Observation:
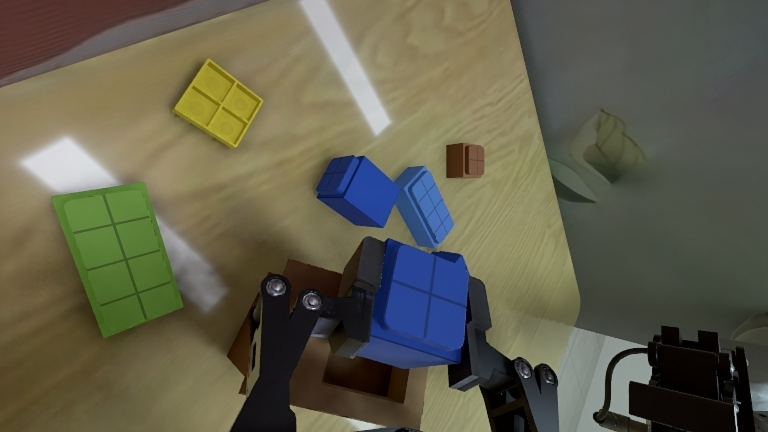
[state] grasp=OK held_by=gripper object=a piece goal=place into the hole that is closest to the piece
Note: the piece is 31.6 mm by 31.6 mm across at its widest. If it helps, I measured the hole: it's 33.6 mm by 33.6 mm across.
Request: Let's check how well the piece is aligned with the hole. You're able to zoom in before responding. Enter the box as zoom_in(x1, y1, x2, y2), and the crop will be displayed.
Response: zoom_in(160, 122, 470, 432)
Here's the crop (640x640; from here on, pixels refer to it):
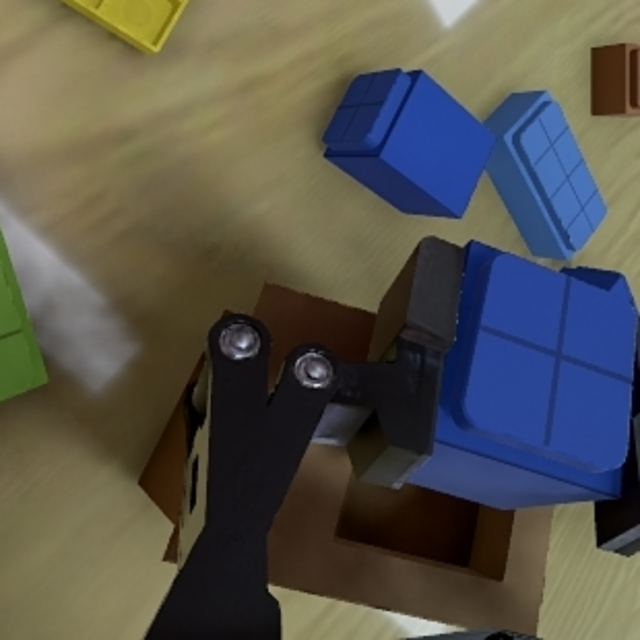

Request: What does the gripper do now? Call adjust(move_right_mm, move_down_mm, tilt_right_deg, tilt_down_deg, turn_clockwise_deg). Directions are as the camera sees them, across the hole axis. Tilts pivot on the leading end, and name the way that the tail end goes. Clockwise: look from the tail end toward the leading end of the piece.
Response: adjust(-0.8, 11.5, -8, 3, -1)

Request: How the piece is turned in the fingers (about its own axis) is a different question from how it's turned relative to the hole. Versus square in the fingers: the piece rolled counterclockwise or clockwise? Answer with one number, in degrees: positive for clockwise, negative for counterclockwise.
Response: 0
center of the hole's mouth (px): (439, 468)
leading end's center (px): (448, 405)
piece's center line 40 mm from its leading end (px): (547, 360)
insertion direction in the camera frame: [-0.25, 0.39, 0.89]
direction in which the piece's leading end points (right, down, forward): [-0.39, 0.43, 0.82]
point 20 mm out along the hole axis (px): (465, 465)
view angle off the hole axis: 13 deg

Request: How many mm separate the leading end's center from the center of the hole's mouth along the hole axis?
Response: Can't tell exactly when looking along the axis: roughly 0 to 14 mm. A look from the side would settle it.
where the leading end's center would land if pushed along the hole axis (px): (444, 407)
